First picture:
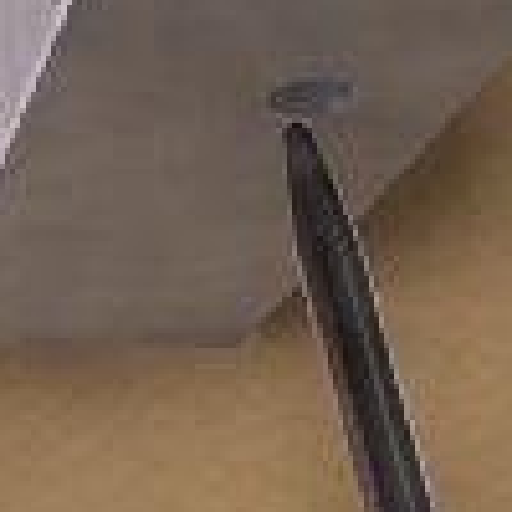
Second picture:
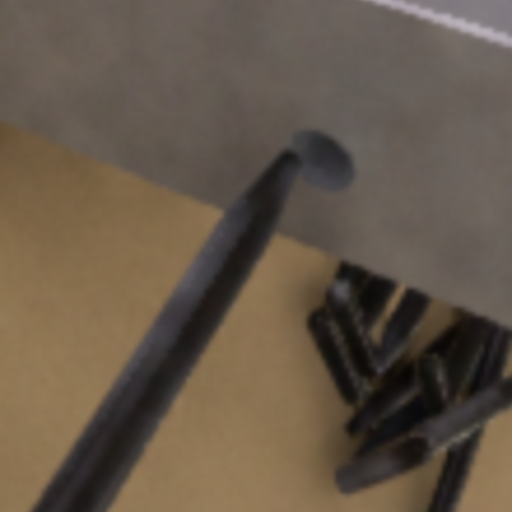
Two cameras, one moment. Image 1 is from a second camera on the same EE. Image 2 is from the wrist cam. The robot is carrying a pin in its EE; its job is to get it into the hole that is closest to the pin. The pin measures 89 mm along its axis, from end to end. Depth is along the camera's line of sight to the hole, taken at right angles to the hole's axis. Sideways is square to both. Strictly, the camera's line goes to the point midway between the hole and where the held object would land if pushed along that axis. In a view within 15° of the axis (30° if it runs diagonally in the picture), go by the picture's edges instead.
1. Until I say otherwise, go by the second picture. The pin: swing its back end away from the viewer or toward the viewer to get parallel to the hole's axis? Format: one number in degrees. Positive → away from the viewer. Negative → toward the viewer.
-11
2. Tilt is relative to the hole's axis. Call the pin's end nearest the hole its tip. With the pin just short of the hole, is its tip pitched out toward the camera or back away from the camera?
Out toward the camera
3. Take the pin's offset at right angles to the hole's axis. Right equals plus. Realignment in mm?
2 mm
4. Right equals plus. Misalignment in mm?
-2 mm
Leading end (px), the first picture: [293, 124]
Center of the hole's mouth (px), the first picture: [314, 98]
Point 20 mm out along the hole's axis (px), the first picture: [339, 364]
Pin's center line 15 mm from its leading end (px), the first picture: [347, 320]
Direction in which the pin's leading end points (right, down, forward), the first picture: [-0.27, -0.96, 0.10]
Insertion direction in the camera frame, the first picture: [-0.11, -0.97, 0.20]
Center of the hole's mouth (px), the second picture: [320, 161]
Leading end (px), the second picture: [293, 153]
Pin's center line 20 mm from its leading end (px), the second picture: [177, 339]
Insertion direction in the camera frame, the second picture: [0.46, -0.54, 0.71]
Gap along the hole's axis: 0.1 cm
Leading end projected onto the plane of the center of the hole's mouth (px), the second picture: [300, 144]
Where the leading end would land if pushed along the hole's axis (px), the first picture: [291, 108]
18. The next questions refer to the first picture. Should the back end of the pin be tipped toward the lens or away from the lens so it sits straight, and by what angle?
Toward the lens, 5°
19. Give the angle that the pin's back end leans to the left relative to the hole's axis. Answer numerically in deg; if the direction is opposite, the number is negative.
-10
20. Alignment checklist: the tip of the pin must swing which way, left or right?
right
